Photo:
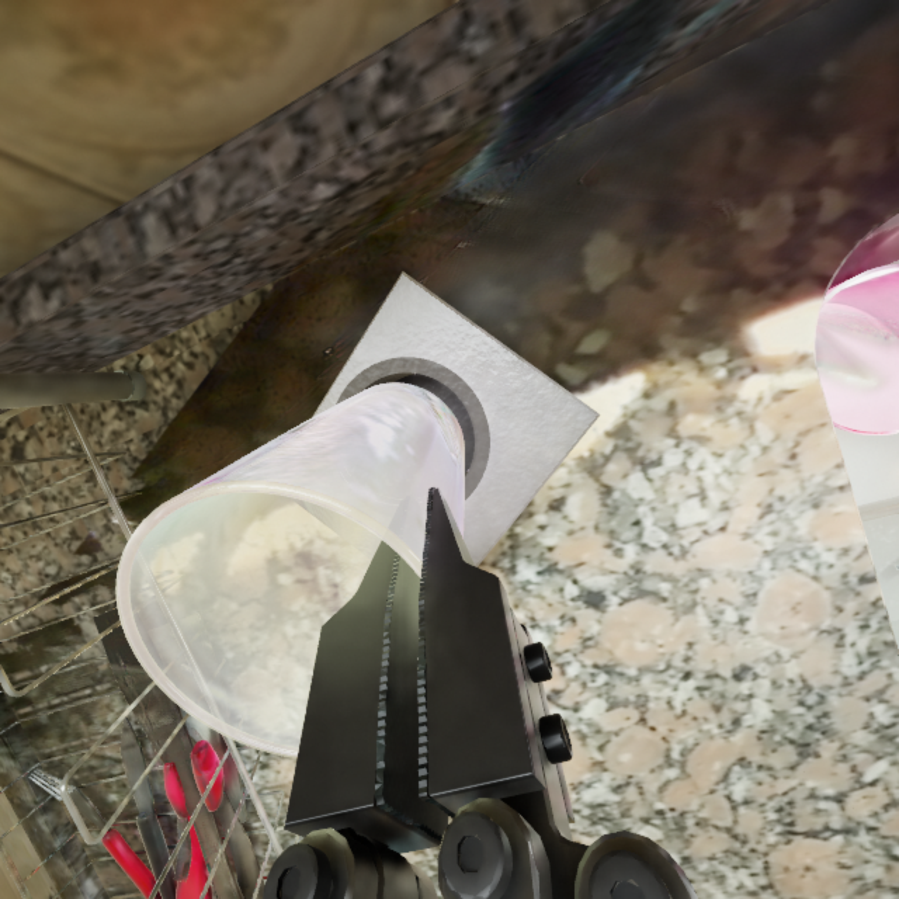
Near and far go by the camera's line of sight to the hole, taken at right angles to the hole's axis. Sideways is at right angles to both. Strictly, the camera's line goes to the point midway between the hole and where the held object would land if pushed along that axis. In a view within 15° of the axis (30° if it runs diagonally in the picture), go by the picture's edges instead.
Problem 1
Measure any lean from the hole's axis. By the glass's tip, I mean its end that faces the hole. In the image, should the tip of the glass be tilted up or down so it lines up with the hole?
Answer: down
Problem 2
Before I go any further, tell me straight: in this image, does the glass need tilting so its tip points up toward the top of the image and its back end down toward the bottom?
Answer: No
